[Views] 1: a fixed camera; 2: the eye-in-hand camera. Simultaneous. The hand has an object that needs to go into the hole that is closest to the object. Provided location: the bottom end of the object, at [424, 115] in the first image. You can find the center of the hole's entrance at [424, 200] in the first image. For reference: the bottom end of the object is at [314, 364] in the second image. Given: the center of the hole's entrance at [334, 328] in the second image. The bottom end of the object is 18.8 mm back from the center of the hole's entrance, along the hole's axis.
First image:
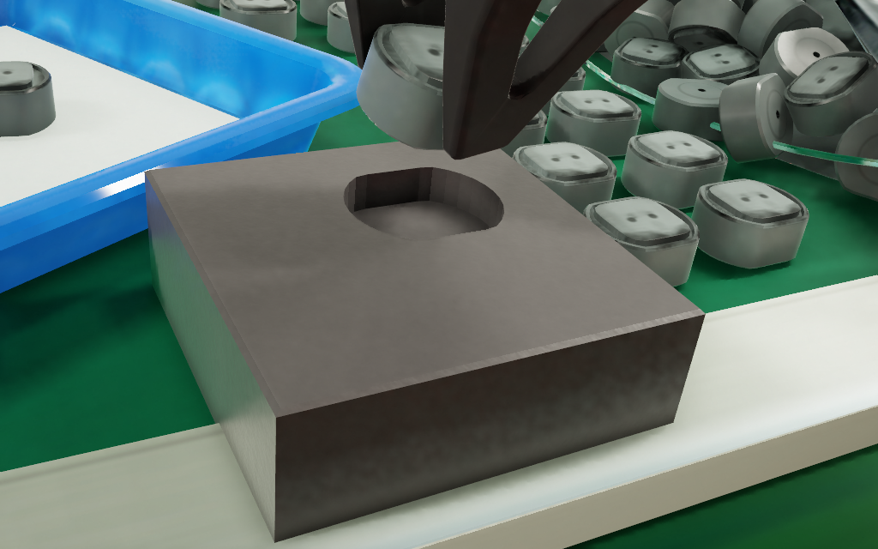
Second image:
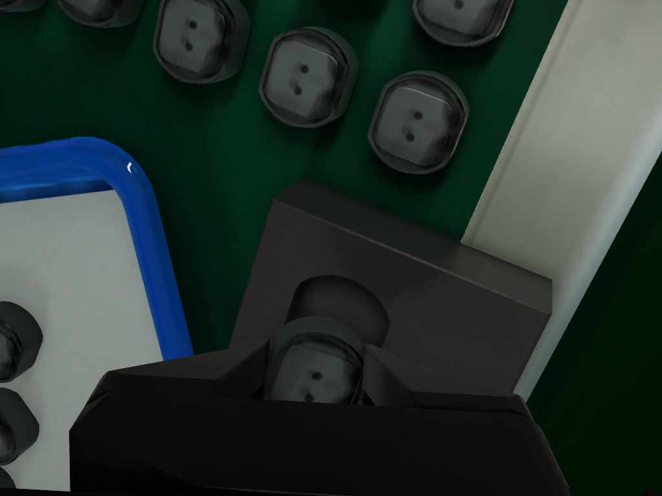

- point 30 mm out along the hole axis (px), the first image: [438, 58]
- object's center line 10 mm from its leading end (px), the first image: [442, 71]
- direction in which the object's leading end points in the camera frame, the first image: [-0.33, 0.72, 0.61]
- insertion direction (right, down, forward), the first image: [-0.10, 0.85, 0.52]
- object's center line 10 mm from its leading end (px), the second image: [313, 380]
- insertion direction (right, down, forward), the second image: [0.27, -0.31, 0.91]
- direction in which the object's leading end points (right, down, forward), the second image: [0.01, -0.26, 0.97]
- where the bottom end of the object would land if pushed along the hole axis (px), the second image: [333, 334]
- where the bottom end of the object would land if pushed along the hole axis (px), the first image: [416, 202]

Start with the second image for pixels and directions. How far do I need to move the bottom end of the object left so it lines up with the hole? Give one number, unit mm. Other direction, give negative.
-0.2

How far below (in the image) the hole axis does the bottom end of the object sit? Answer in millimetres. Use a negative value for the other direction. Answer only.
+2.0

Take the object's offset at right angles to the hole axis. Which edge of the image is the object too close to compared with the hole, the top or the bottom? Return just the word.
bottom

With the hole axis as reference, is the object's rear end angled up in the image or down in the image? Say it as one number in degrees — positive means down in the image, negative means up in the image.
-4

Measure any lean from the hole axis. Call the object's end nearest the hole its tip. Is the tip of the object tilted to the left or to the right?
The tip is tilted to the left.

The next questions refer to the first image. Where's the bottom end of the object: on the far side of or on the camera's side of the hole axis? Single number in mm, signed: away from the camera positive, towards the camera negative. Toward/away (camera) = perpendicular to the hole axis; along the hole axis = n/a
-1.3

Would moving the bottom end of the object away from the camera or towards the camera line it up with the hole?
away

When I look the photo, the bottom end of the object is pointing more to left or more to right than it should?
left

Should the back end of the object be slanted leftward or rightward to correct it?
It should be slanted leftward.
